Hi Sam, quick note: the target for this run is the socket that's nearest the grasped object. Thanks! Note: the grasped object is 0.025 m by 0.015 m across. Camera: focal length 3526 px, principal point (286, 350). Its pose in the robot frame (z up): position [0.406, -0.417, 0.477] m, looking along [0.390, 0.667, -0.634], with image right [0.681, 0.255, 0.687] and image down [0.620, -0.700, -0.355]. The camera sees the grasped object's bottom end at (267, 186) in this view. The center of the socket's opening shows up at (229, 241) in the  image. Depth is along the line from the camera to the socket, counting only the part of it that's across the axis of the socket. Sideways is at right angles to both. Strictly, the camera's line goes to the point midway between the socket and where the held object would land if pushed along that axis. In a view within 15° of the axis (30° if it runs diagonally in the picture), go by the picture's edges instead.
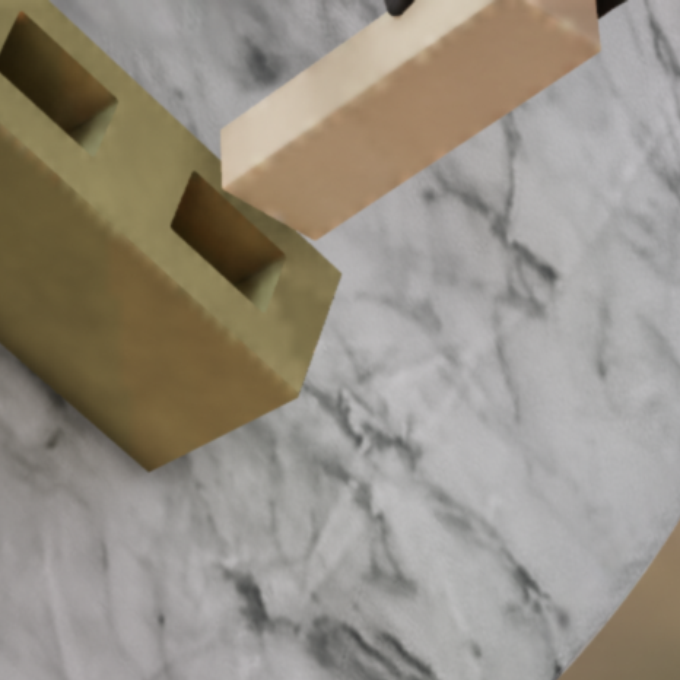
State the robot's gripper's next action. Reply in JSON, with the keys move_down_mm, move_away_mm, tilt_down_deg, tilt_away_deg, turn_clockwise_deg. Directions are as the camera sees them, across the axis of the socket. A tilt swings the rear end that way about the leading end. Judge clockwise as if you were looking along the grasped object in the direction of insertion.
{"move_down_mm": 5.8, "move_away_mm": -3.6, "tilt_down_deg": 4, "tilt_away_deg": -5, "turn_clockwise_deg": 17}

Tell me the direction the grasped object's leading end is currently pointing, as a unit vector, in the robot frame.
[0.03, -0.10, -0.99]

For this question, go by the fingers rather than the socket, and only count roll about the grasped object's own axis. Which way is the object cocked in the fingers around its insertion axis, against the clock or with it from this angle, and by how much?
Against the clock, 5.3°

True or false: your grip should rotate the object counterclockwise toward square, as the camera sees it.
False

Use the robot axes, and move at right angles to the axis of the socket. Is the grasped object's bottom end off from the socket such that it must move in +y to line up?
no

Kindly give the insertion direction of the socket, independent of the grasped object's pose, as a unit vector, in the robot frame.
[0.00, 0.00, -1.00]

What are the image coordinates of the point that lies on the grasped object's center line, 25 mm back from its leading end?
(358, 123)

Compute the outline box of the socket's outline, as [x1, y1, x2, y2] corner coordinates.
[169, 169, 287, 314]

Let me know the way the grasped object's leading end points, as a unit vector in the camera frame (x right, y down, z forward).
[-0.69, 0.44, 0.57]

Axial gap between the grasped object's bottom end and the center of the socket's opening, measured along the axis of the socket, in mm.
12 mm

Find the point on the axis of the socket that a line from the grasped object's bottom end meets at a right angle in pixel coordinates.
(271, 218)

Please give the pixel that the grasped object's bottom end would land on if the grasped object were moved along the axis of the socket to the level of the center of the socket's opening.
(224, 210)

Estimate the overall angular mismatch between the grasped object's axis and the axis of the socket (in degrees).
6.2
